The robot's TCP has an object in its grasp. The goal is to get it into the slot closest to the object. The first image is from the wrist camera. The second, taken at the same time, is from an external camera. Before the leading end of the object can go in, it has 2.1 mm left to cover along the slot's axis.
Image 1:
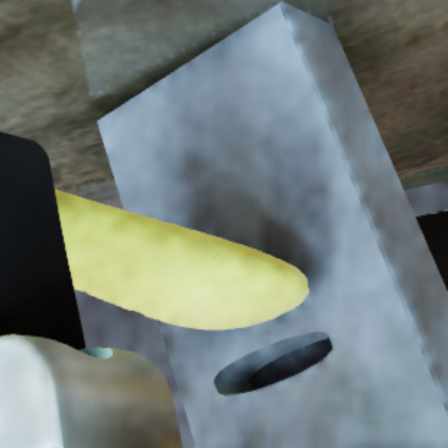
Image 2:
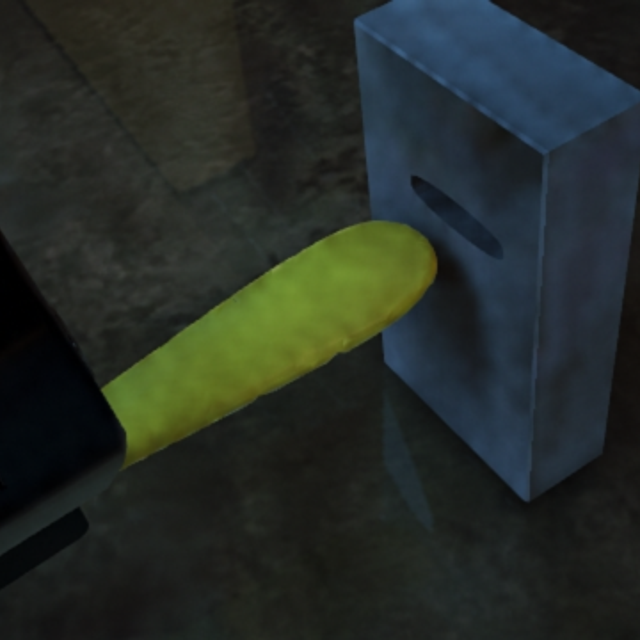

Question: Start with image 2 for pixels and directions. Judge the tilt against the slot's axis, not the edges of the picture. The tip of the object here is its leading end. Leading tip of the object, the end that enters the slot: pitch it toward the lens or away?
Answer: Away
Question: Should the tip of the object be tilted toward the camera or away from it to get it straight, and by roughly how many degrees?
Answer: Away from the camera, 6°
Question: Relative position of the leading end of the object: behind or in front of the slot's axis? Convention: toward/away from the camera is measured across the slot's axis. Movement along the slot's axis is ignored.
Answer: Behind
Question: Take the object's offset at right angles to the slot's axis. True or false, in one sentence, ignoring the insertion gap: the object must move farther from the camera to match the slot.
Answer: False, it must not move farther from the camera.
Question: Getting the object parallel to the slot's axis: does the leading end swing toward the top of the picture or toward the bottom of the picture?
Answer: Down
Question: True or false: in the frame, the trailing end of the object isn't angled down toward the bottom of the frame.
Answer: False
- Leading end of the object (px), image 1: (277, 310)
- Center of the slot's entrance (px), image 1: (270, 364)
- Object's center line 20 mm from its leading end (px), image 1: (206, 287)
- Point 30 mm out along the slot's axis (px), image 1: (161, 362)
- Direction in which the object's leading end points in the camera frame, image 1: [0.72, 0.26, 0.64]
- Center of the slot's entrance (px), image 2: (455, 216)
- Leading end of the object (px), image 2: (423, 237)
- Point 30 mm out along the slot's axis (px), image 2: (296, 303)
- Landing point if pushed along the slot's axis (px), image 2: (434, 231)
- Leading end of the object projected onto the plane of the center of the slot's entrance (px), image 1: (284, 311)
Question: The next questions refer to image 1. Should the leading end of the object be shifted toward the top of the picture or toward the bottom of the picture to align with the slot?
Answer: Down
